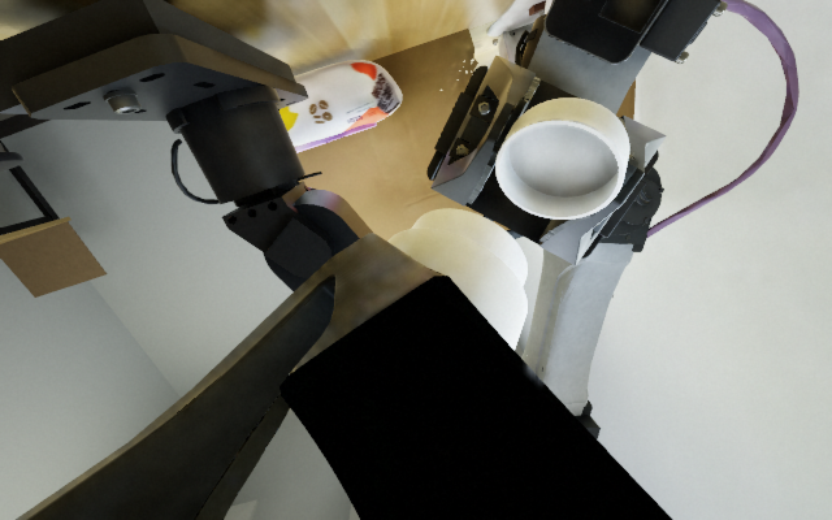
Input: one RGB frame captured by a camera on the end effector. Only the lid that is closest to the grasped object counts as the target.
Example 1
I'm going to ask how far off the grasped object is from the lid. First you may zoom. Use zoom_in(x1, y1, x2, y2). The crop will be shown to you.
zoom_in(360, 20, 710, 370)
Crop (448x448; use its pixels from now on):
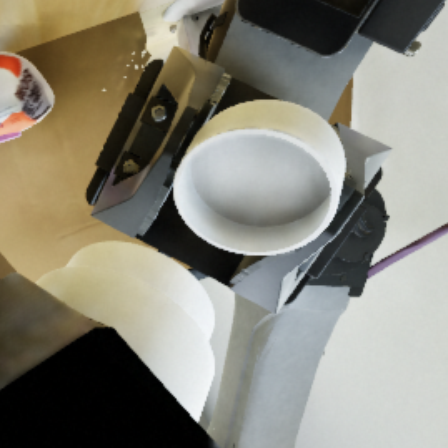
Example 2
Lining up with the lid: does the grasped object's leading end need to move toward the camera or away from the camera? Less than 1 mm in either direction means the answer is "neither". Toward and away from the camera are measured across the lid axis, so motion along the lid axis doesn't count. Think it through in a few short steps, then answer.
Leading end at [135, 303], lid at [248, 199]
Gap along the axis ≈ 35.4 mm
Pushed straight in, it lands at [193, 186]
Its miss has a component of 5.5 px away from the camera
Scale that way ≈ 3.72 px/mm
Offset = 5.5 / 3.72 = 1.5 mm
Answer: toward
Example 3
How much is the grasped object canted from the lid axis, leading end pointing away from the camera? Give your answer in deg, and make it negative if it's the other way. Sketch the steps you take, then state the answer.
Leading end at [135, 303]
10 mm back along its center line: [113, 343]
If it were straight, that would be at [113, 346]
The difference has a component of 2.2 px toward the camera
At about 2.69 px/mm, that's 2.2 / 2.69 = 0.8 mm
Its back end leans asin(0.8 / 10) = 5° that way, so its leading end points away from the camera
Answer: 5
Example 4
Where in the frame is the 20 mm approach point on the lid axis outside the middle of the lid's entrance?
[223, 264]
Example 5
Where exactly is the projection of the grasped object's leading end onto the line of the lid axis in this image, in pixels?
[199, 325]
